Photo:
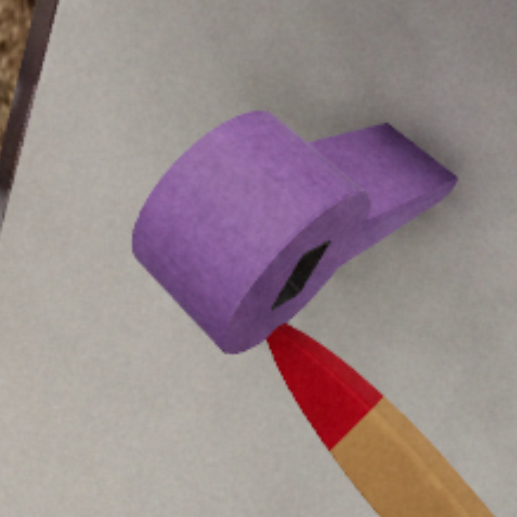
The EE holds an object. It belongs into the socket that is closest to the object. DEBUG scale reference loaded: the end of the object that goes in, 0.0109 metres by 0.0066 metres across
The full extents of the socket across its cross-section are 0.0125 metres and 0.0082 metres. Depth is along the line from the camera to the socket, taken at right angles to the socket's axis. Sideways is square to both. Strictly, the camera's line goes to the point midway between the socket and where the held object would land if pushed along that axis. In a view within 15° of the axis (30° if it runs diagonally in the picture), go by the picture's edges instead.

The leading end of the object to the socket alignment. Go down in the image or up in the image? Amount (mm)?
up, 10 mm
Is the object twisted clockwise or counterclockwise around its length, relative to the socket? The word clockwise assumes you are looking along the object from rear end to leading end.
clockwise
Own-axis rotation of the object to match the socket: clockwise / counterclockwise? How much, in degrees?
counterclockwise, 11 degrees
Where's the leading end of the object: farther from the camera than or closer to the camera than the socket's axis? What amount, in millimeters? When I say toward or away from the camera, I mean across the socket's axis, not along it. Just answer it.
0 mm
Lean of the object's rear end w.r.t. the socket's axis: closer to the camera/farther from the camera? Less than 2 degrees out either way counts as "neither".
farther
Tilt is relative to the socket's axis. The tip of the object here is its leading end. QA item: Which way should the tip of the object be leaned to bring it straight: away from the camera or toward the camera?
The tip should be leaned 5° away from the camera.
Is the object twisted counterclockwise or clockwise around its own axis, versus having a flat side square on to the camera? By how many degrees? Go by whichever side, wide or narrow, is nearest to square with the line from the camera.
counterclockwise, 32 degrees
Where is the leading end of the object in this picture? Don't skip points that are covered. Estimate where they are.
[275, 330]
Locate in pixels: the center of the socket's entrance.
[301, 275]
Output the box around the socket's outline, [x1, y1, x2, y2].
[272, 243, 328, 307]
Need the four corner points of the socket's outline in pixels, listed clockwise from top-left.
[302, 257], [328, 243], [299, 291], [272, 307]
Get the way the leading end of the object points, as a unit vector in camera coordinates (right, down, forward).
[-0.67, -0.67, 0.32]
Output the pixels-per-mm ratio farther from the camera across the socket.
1.5
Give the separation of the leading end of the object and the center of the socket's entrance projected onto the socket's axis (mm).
3 mm
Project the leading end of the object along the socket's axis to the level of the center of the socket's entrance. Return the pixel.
[261, 317]
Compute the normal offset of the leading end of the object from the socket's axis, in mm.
10 mm
